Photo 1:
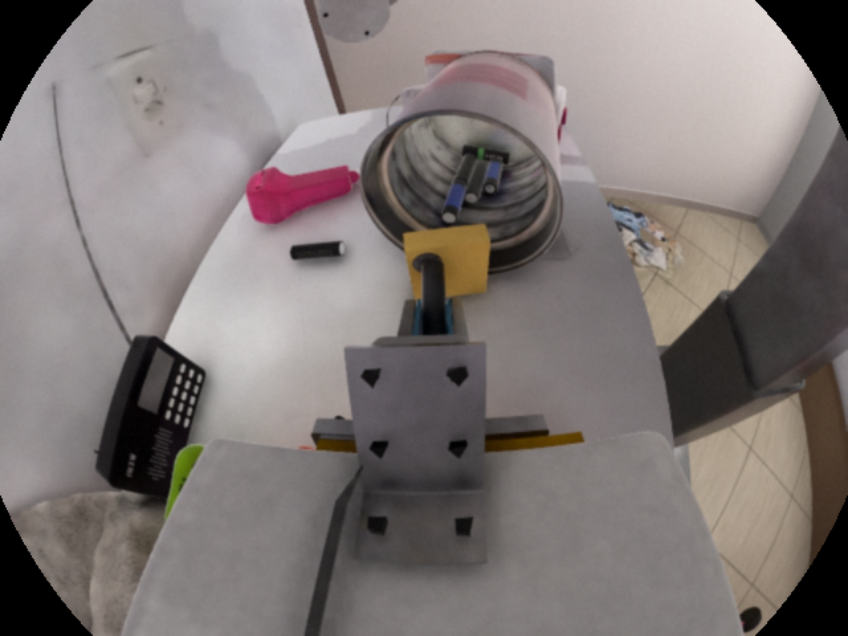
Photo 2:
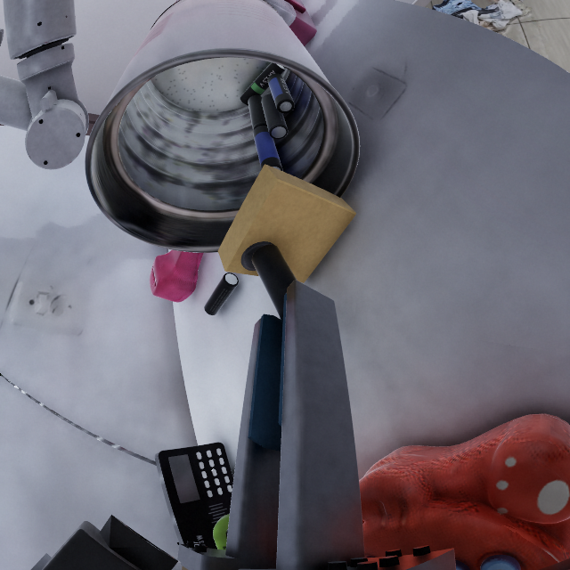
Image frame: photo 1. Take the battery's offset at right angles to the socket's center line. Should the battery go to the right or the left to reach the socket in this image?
The left
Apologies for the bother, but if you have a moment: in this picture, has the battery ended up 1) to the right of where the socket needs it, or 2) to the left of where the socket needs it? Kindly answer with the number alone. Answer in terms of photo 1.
1
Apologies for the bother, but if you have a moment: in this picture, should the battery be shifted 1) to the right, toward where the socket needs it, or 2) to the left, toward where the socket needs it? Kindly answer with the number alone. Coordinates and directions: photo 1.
2
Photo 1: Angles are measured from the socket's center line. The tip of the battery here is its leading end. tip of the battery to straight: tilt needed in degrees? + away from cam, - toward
+7°
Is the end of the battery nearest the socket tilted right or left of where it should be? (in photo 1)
right
